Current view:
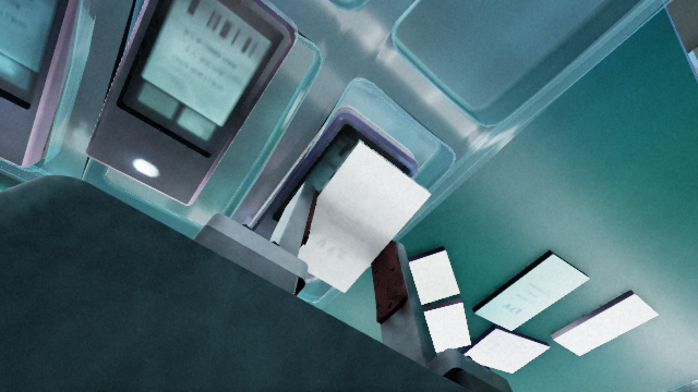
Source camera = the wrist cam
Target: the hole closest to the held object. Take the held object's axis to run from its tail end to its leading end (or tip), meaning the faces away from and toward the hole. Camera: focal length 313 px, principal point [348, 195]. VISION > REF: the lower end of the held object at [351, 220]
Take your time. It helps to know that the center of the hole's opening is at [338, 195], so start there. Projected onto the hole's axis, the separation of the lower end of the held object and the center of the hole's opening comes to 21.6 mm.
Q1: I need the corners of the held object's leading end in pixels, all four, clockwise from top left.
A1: [359, 139], [428, 190], [344, 287], [276, 248]

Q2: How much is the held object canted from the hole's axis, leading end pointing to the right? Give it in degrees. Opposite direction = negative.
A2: -0.8

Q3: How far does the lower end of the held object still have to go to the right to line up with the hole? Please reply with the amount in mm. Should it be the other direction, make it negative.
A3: -5

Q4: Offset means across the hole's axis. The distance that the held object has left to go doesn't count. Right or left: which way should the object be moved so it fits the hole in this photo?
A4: left

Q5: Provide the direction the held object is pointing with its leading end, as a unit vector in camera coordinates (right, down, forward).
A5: [-0.06, -0.36, 0.93]

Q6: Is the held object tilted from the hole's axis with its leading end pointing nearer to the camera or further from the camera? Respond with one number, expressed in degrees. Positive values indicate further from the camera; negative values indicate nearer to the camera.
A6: 11.4

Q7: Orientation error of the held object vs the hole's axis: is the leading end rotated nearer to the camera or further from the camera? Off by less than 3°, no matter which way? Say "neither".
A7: Further

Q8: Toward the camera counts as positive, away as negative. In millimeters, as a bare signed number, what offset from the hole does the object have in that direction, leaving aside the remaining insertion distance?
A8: -1

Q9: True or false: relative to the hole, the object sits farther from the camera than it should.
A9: True

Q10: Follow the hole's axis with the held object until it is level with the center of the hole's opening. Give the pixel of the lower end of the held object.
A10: [348, 196]

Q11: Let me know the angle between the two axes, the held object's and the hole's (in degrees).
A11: 11.4°
